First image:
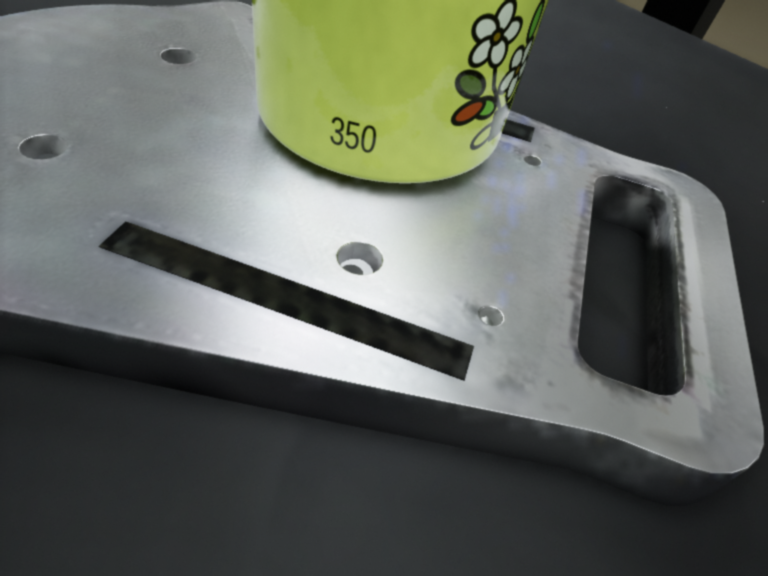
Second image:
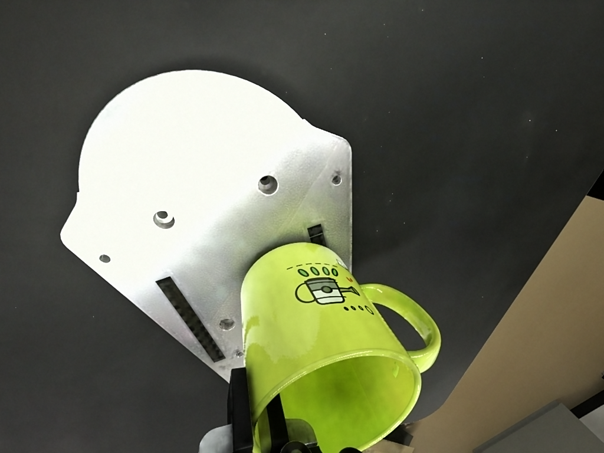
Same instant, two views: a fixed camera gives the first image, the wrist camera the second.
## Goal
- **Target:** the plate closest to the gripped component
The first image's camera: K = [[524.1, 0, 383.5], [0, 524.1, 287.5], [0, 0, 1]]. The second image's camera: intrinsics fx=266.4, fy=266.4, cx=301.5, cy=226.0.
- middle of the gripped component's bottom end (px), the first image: (380, 114)
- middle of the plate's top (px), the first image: (302, 156)
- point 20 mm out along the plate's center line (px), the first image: (304, 99)
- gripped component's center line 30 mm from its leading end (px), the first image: (393, 25)
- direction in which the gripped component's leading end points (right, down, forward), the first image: [-0.14, 0.67, 0.73]
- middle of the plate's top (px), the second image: (253, 280)
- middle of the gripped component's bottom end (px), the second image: (295, 287)
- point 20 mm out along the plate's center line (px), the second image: (255, 298)
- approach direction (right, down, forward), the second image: [-0.22, -0.45, 0.87]
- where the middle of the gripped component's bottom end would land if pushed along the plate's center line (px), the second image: (294, 283)
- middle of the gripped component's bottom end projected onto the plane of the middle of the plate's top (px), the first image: (378, 129)
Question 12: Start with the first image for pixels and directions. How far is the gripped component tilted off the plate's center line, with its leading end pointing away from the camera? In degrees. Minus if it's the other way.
-2
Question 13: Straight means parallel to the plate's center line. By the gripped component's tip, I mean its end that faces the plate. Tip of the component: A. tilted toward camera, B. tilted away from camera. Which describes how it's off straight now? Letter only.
A
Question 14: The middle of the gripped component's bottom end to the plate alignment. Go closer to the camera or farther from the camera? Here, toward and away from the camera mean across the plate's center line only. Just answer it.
closer
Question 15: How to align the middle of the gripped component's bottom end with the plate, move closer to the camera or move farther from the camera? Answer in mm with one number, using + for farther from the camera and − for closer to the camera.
-22
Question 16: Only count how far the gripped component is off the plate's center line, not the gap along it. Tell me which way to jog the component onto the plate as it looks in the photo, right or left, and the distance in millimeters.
Left, 24 millimeters
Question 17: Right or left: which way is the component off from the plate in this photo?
It's off to the right.
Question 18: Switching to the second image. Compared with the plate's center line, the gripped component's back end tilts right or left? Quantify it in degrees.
right, 1 degree
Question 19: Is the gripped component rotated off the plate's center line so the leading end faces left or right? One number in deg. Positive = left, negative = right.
+1
